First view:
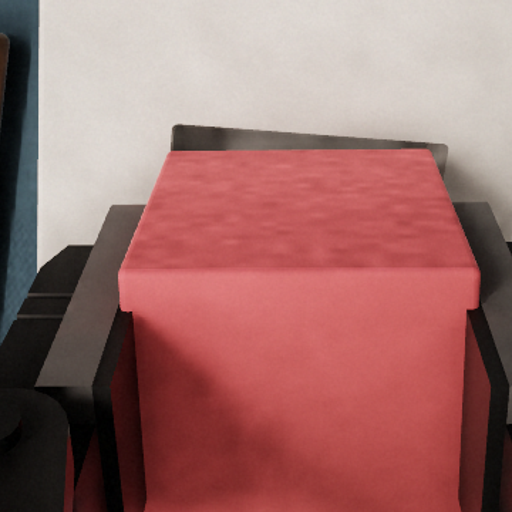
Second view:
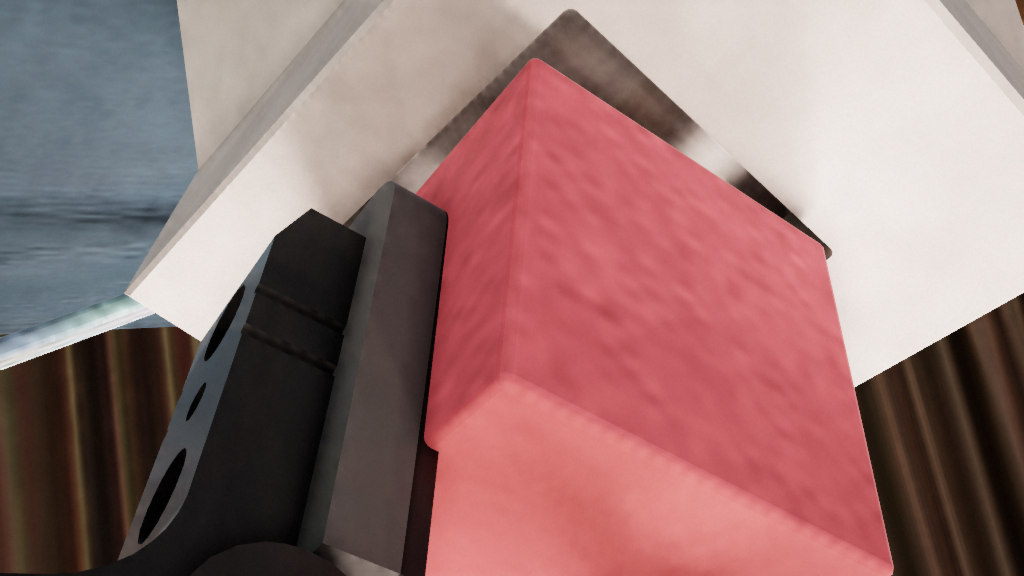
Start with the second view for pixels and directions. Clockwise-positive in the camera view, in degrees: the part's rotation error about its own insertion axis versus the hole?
-7°
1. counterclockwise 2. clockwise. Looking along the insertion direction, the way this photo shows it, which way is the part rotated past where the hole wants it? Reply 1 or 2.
1
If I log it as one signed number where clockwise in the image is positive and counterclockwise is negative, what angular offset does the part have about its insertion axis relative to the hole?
-7°
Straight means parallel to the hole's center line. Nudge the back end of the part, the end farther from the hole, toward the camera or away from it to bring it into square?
Toward the camera
